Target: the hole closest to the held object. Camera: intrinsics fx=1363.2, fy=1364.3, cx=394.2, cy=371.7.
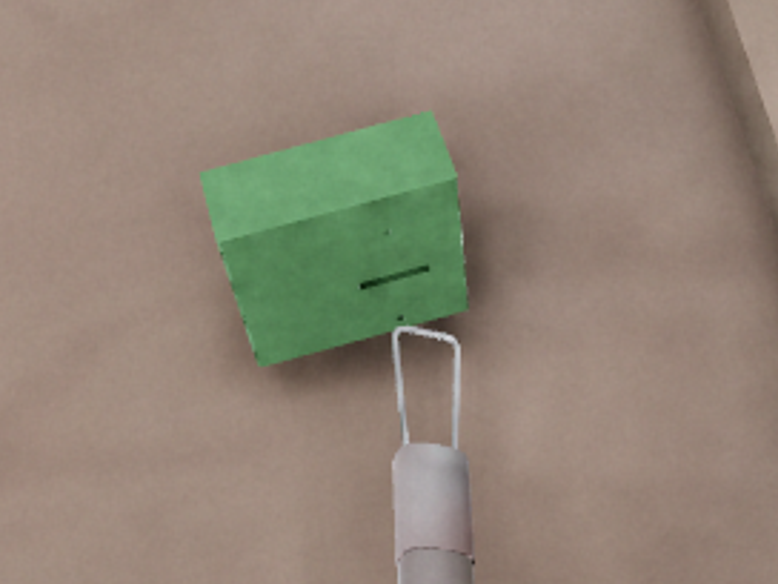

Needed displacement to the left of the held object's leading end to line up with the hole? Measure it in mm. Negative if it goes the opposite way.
2.3
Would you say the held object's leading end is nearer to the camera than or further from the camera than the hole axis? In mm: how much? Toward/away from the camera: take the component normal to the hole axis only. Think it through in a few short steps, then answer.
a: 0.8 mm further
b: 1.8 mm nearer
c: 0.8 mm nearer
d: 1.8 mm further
Leading end at (425, 330), hole at (394, 277)
Gap along the axis ≈ 14.4 mm
Pushed straight in, it lands at (404, 267)
Its miss has a component of 5.8 px nearer to the camera
Scale that way ≈ 3.26 px/mm
Offset = 5.8 / 3.26 = 1.8 mm
=> b
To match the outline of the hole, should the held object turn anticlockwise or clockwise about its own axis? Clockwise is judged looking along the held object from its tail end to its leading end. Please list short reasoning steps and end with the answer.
Across its leading end, its midline runs from (395, 323) to (455, 336)
Matched to the hole, that would run from (394, 332) to (457, 327)
So it's rolled about 24° clockwise
=> Anticlockwise
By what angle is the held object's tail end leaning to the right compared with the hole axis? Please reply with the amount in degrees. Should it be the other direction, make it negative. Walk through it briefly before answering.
Leading end at (425, 330)
30 mm back along its center line: (431, 468)
If it were straight, that would be at (475, 473)
The difference has a component of 39.3 px to the left
At about 6.13 px/mm, that's 39.3 / 6.13 = 6.4 mm
Its tail end leans asin(6.4 / 30) = 12° that way, so its leading end points to the right
=> -12
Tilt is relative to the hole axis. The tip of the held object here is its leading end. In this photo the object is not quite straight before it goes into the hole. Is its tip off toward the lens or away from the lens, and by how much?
Away from the lens, 9°
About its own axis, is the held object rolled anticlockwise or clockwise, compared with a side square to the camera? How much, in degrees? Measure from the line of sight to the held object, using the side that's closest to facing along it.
Clockwise, 20 degrees
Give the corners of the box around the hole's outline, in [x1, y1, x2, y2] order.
[357, 263, 430, 290]
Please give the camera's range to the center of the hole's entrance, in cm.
25.0 cm
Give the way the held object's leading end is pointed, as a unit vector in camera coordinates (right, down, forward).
[-0.02, -0.77, 0.64]
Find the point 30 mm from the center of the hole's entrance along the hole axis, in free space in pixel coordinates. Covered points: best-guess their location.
(439, 411)
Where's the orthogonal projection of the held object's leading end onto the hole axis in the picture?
(415, 339)
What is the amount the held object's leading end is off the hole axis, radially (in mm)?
2.9 mm
